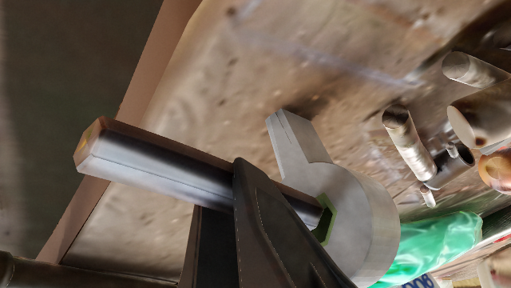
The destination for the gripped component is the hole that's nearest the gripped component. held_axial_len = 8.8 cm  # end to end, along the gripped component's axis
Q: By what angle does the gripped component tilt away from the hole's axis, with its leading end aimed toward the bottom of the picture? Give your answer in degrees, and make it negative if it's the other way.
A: 6
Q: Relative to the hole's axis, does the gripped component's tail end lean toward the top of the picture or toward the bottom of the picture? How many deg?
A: Up, 6°
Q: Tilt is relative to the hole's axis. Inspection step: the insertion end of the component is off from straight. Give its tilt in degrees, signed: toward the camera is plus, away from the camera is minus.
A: 3°
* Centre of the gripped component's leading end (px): (311, 217)
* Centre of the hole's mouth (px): (313, 225)
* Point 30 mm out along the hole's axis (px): (260, 217)
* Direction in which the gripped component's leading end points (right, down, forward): [0.68, 0.31, 0.67]
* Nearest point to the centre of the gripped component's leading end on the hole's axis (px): (310, 224)
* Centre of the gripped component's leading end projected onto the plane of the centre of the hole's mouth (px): (314, 218)
